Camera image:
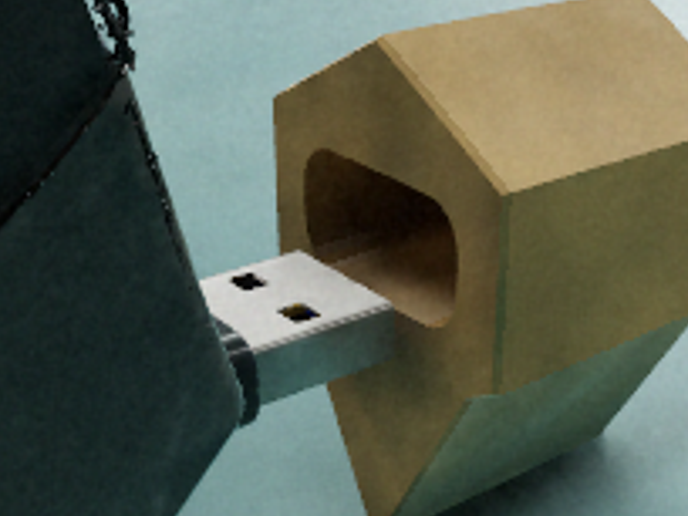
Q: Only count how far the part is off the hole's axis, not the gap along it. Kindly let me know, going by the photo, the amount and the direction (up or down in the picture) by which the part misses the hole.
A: Down, 3.8 mm

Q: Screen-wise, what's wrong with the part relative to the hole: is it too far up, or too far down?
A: It's too far down on the screen.

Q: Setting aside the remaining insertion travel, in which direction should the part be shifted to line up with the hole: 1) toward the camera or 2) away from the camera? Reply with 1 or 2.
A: 1
